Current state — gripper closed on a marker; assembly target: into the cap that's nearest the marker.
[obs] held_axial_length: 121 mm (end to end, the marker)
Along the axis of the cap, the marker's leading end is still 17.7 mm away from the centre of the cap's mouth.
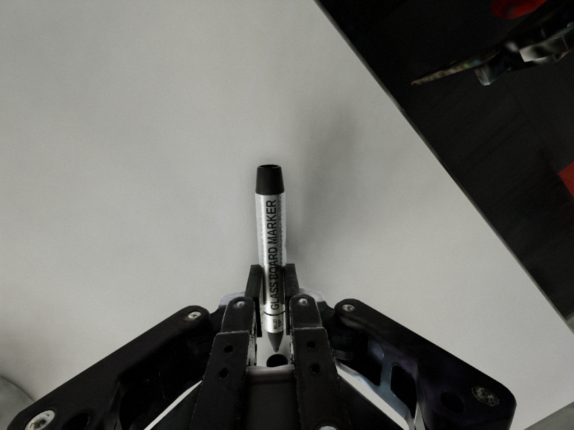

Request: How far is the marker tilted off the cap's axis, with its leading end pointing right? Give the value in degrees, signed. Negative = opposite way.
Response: 0
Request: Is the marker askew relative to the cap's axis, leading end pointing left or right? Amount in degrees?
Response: 0 deg
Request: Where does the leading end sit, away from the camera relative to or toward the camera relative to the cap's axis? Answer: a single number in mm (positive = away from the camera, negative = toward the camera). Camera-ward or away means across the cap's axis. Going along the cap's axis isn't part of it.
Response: -8.2
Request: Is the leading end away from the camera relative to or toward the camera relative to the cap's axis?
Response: Toward
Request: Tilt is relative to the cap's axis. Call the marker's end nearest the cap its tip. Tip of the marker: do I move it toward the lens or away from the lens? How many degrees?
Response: Toward the lens, 3°
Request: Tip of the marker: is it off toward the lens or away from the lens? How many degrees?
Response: Away from the lens, 3°
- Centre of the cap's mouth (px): (277,362)
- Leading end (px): (276,352)
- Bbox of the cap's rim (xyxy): [267, 354, 286, 371]
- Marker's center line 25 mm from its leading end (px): (274,321)
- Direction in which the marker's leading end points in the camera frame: [0.01, 0.94, 0.35]
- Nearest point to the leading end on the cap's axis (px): (276,342)
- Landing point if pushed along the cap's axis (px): (277,373)
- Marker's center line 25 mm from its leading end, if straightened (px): (274,320)
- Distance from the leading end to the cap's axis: 8.2 mm
